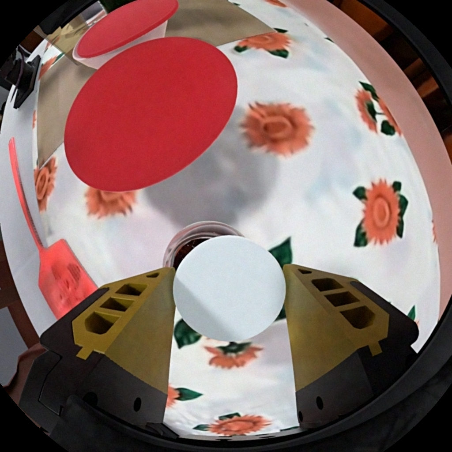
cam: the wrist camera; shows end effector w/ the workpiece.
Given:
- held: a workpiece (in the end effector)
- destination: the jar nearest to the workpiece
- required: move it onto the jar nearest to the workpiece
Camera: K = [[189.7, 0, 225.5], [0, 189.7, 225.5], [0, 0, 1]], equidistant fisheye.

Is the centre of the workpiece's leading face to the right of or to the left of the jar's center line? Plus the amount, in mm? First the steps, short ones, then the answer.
Leading end at [229, 288], jar at [204, 277]
Gap along the axis ≈ 9.7 mm
Pushed straight on, it lands at [229, 282]
Its miss has a component of 25.0 px to the right
Scale that way ≈ 1.72 px/mm
Offset = 25.0 / 1.72 = 14.5 mm
So: Right, 14.5 mm

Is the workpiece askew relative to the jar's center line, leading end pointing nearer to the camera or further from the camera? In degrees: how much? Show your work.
If it were straight, the workpiece would be seen about 20° from end-on
It's seen about 19° from end-on
Its tail end leans 20 - 19 = 1° nearer to the camera, so its leading end points further from the camera
So: Further, 1°

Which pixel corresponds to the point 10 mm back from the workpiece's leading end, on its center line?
[229, 294]

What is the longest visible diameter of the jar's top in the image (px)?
86 px

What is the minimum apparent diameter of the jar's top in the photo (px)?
81 px

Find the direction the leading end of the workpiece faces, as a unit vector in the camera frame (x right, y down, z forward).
[0.01, -0.01, 1.00]

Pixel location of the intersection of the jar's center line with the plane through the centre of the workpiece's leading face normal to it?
[202, 283]
